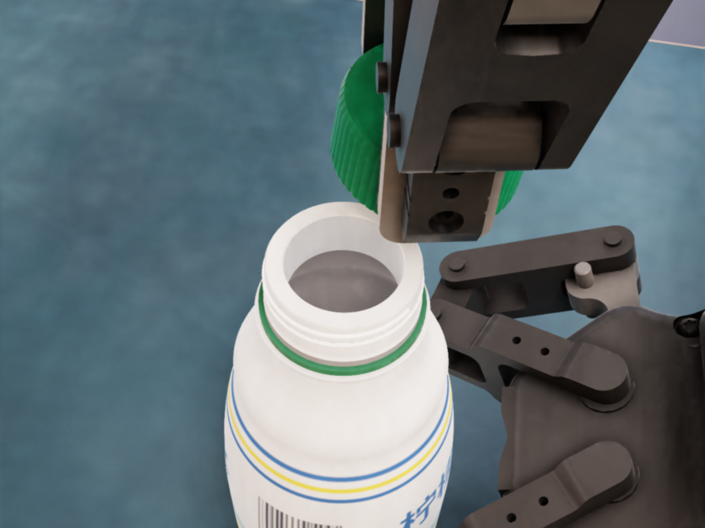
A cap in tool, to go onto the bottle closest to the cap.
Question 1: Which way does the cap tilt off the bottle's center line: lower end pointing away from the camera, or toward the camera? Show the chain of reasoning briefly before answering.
If it were straight, the cap would be seen about 43° from end-on
It's seen about 45° from end-on
Its top leans 45 - 43 = 2° away from the camera, so its lower end points toward the camera
Final answer: toward

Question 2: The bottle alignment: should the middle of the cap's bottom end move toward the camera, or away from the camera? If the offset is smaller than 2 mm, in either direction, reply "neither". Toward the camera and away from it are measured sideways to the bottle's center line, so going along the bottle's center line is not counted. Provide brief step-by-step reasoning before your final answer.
Lower end at (425, 156), bottle at (343, 261)
Gap along the axis ≈ 10.8 mm
Pushed straight on, it lands at (421, 189)
Its miss has a component of 77.9 px away from the camera
Scale that way ≈ 3.53 px/mm
Offset = 77.9 / 3.53 = 22.1 mm
Final answer: toward

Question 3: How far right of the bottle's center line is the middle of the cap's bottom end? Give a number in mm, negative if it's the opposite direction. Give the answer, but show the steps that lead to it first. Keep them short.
Lower end at (425, 156), bottle at (343, 261)
Gap along the axis ≈ 10.8 mm
Pushed straight on, it lands at (421, 189)
Its miss has a component of 71.4 px right
Scale that way ≈ 4.54 px/mm
Offset = 71.4 / 4.54 = 15.7 mm
Final answer: 15.7

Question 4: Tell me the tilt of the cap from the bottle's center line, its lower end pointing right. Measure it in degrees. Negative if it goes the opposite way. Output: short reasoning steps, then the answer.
Lower end at (425, 156)
10 mm back along its center line: (434, 123)
If it were straight, that would be at (429, 124)
The difference has a component of 5.4 px right
At about 4.78 px/mm, that's 5.4 / 4.78 = 1.1 mm
Its top leans asin(1.1 / 10) = 6° that way, so its lower end points left
Final answer: -6

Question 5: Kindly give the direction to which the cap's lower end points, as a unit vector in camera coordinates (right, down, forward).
[-0.14, 0.60, 0.79]

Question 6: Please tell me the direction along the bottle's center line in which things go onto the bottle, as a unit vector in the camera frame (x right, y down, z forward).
[-0.02, 0.59, 0.81]
